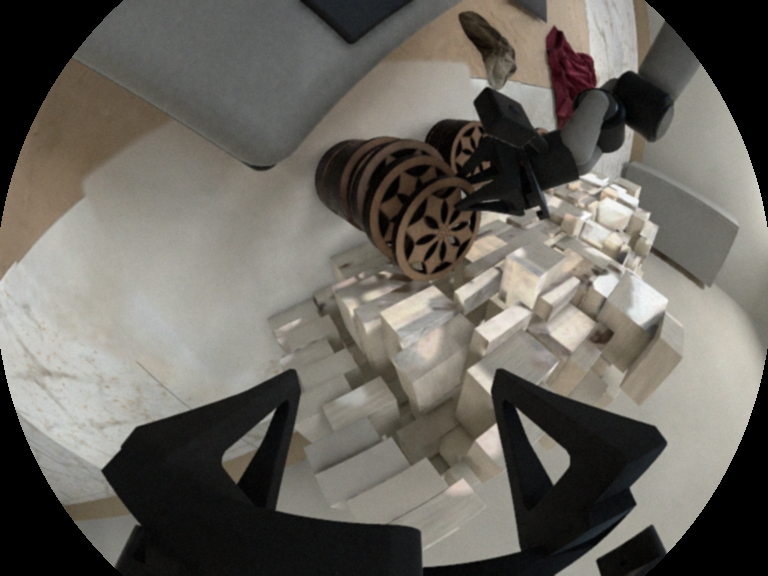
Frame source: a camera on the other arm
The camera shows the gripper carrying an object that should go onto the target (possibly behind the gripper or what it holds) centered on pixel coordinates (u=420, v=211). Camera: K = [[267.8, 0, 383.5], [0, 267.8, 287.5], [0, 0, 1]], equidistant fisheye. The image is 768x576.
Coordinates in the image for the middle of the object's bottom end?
[438, 229]

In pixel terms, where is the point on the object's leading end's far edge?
[465, 245]

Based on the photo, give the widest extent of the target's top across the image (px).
110 px

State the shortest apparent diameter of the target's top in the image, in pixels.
84 px

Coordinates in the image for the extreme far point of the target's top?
[452, 229]

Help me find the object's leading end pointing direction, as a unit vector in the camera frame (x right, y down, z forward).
[-0.51, -0.53, 0.68]

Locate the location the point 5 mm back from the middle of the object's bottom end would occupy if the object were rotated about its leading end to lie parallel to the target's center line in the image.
[441, 231]

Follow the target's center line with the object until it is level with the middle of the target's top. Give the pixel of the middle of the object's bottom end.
[428, 223]

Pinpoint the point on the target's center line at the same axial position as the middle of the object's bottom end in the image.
[430, 216]

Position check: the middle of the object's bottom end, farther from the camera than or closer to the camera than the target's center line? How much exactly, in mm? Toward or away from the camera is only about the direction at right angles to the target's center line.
farther, 22.8 mm

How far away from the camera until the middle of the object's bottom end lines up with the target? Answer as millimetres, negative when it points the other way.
-22.8

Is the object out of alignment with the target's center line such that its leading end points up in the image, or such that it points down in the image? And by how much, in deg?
0 degrees
